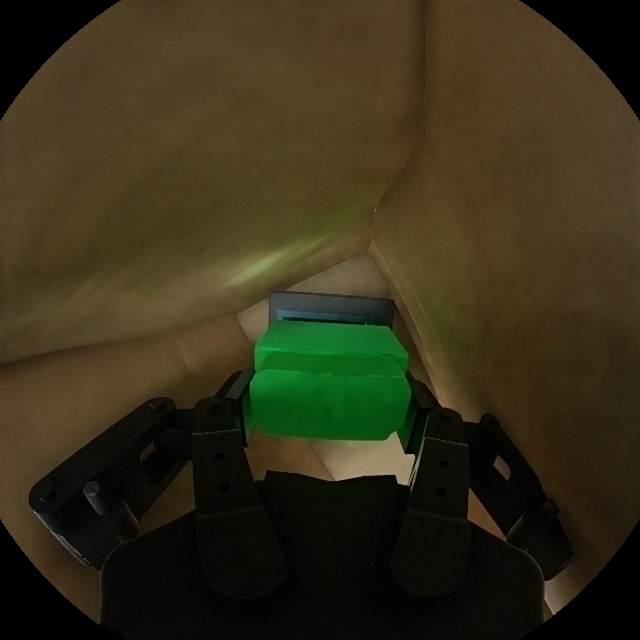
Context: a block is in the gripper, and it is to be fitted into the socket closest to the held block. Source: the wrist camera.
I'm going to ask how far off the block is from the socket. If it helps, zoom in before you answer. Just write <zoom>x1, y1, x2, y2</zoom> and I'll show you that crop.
<zoom>170, 250, 420, 500</zoom>
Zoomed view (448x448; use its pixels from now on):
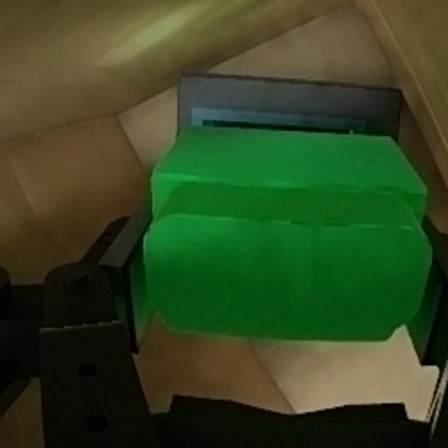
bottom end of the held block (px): [283, 220]
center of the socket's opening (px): [272, 195]
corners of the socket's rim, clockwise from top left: [202, 119], [353, 130], [339, 266], [198, 252]
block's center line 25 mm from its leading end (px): [282, 264]
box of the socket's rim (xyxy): [198, 119, 353, 266]
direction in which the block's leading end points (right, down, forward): [0.03, -0.28, 0.96]
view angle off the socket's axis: 17 deg
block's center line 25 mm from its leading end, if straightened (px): [275, 250]
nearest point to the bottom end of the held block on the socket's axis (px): [256, 235]
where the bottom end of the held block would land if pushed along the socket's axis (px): [292, 183]
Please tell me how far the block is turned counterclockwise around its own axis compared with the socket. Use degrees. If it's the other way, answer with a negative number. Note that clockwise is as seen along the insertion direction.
0
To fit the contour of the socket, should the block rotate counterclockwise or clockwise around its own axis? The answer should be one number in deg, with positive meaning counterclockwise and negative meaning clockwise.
0
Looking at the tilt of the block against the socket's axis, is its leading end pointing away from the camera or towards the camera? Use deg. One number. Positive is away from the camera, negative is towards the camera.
-7
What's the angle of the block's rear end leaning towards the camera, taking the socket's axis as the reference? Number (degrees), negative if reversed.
-7
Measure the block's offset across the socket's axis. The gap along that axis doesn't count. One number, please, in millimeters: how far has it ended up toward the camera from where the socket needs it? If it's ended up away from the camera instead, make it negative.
+7.7 mm
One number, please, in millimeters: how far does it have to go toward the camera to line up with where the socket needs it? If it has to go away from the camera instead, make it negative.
-7.7 mm
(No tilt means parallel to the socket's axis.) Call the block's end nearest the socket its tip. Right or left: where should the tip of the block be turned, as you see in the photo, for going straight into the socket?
right
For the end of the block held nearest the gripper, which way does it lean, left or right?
right
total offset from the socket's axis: 10.0 mm
